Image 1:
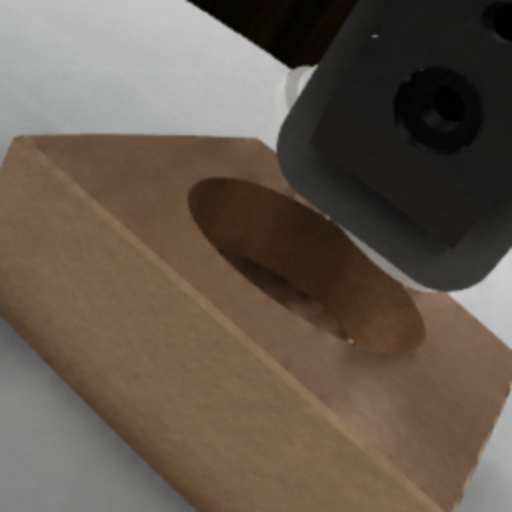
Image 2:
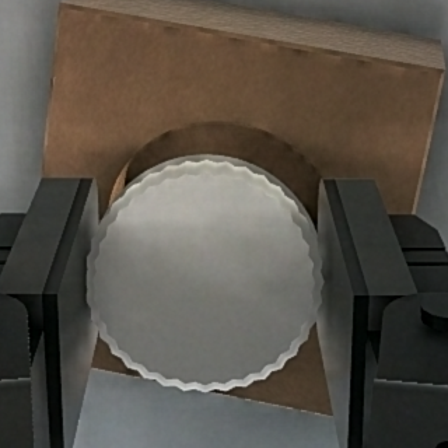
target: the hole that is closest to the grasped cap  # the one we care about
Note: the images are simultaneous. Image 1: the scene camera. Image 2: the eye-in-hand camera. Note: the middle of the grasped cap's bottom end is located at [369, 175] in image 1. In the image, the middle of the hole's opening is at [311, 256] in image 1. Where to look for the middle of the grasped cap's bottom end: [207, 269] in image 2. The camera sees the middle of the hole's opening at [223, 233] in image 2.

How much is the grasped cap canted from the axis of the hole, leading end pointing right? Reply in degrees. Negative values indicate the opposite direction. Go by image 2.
-1
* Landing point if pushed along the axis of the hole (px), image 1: [311, 254]

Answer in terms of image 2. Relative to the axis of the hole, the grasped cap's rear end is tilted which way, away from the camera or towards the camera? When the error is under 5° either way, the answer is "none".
Towards
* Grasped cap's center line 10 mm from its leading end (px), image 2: [206, 276]
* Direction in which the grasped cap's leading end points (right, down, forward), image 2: [0.01, 0.02, 1.00]
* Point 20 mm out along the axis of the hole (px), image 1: [409, 123]
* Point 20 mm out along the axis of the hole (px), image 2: [202, 292]
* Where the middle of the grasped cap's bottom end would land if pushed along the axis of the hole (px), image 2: [219, 234]
